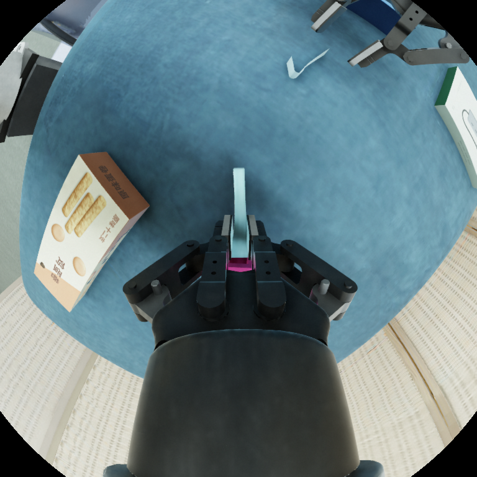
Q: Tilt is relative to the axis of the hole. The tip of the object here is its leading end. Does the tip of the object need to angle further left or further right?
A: Further left
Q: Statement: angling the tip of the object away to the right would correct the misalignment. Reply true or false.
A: false
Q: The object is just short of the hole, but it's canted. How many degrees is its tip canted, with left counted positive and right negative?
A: -5°
